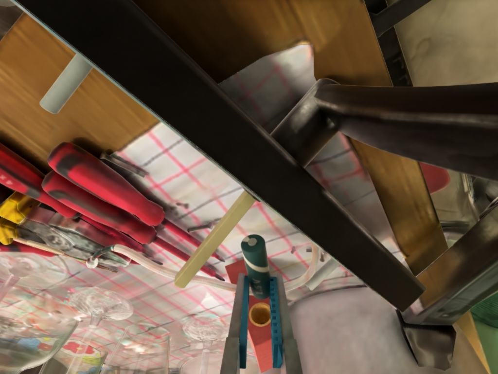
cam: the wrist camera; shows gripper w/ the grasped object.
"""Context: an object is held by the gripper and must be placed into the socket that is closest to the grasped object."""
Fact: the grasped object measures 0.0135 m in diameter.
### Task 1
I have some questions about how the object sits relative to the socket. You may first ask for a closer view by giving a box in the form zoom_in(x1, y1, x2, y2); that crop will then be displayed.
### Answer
zoom_in(200, 240, 320, 360)
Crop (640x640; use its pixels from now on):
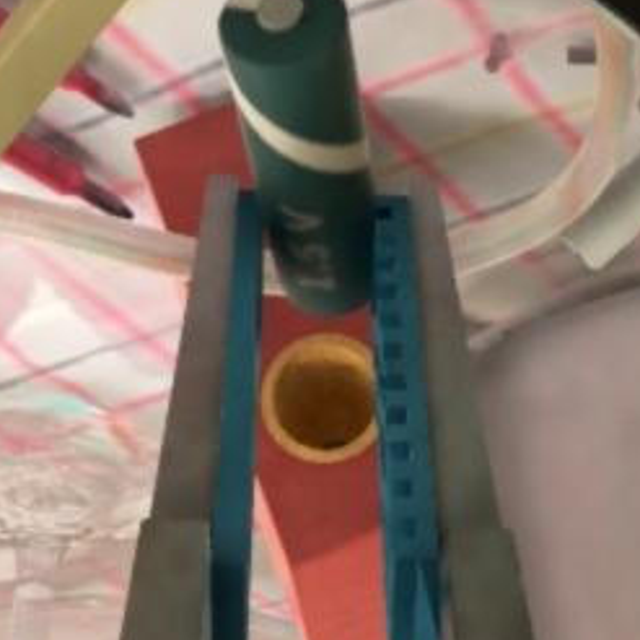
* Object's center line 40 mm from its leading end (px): (289, 54)
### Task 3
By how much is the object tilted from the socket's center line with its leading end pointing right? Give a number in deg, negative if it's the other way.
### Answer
1
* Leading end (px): (332, 267)
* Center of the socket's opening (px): (325, 395)
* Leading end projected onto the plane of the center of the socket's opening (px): (356, 411)
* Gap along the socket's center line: 35.6 mm
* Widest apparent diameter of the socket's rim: 108 px
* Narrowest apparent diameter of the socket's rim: 104 px
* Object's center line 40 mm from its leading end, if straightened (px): (297, 56)
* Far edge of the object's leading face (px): (323, 219)
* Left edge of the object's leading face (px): (277, 278)
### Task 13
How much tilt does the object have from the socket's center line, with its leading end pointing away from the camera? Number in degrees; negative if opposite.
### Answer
-1
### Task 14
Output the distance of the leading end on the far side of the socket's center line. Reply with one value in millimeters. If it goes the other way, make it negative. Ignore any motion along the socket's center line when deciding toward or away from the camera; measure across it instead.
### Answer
-2.9
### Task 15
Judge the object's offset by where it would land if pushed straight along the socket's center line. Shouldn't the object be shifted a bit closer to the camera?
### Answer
No
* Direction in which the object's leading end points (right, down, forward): [0.14, 0.79, 0.60]
